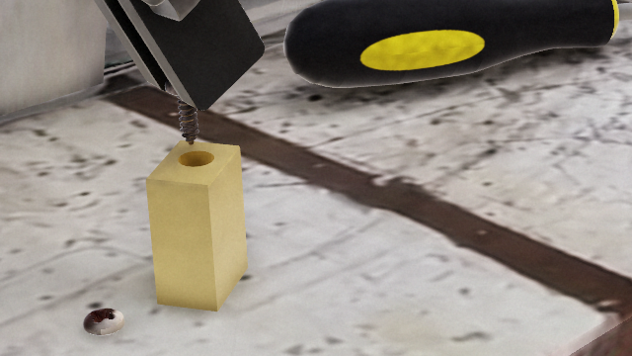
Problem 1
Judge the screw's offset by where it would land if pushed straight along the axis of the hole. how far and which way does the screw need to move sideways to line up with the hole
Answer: 0.9 mm right
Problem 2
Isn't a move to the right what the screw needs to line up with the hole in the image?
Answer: Yes
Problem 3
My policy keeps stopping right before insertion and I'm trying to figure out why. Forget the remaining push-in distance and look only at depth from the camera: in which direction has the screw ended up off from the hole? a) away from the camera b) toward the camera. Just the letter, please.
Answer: a
